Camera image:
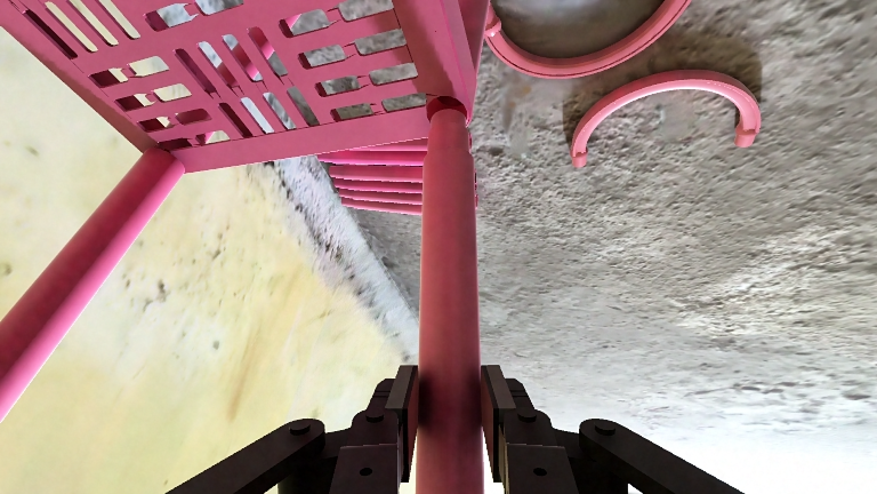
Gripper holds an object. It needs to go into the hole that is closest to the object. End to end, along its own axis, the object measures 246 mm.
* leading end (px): (448, 121)
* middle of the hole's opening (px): (446, 114)
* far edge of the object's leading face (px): (445, 132)
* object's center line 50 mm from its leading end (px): (448, 209)
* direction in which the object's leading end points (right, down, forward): [0.01, -0.93, 0.37]
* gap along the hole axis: 5.5 mm
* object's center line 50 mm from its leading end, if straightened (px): (432, 193)

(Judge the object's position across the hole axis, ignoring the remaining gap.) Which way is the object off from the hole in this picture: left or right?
right

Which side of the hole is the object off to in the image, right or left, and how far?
Right, 1.7 mm

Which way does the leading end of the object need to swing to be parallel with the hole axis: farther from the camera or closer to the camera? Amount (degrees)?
farther, 12°

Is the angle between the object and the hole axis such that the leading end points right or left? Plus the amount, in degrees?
left, 10°

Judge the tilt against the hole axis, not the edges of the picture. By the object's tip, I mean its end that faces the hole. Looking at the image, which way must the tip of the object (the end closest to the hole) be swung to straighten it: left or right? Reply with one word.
right
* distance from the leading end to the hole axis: 1.7 mm
